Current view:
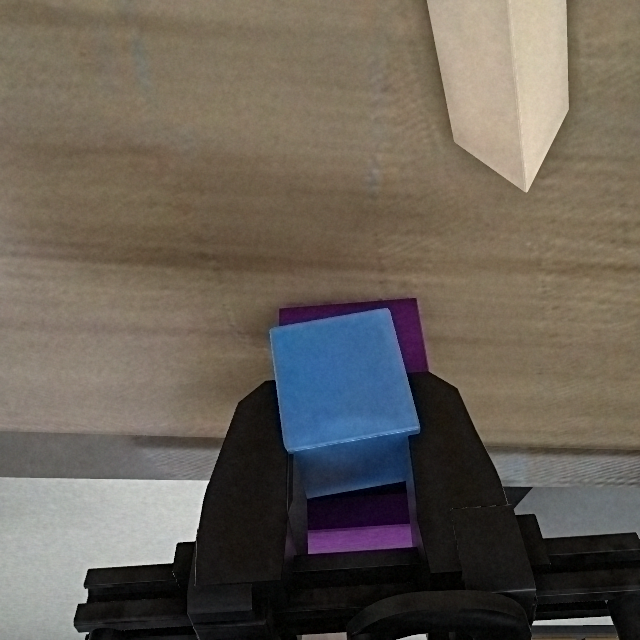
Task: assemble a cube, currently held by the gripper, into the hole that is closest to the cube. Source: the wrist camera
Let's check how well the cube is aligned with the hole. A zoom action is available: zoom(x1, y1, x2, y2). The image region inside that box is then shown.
zoom(180, 290, 460, 570)
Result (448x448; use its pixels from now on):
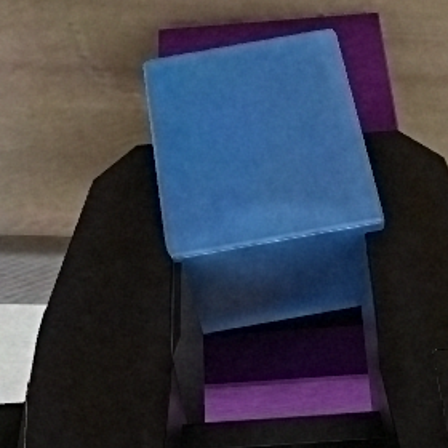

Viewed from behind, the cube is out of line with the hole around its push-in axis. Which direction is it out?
Counterclockwise

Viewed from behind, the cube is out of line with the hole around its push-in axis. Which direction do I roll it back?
Clockwise

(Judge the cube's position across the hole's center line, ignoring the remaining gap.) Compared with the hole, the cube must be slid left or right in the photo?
Right

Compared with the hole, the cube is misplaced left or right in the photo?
Left

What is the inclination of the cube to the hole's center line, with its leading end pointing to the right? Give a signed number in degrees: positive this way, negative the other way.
1

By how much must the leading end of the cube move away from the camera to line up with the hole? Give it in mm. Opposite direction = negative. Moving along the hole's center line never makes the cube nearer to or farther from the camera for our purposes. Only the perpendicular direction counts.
3.6

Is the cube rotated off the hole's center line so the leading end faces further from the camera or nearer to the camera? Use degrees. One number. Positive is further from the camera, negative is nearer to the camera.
4

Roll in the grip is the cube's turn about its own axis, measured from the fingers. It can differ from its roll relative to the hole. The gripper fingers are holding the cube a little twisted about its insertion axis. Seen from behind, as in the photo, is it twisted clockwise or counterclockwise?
Counterclockwise

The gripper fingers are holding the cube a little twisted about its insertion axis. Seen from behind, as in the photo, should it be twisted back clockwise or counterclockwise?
Clockwise

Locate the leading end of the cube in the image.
[268, 226]

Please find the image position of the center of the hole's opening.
[286, 240]

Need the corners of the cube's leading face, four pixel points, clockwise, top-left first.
[169, 156], [334, 127], [378, 304], [193, 337]

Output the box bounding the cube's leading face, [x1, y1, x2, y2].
[169, 127, 378, 337]

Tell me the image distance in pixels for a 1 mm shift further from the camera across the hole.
5.5

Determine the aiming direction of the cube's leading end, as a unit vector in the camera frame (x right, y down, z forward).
[0.09, 0.56, 0.82]

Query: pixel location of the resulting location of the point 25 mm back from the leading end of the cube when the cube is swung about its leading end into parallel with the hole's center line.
[260, 135]

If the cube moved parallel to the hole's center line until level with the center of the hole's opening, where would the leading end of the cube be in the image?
[270, 261]
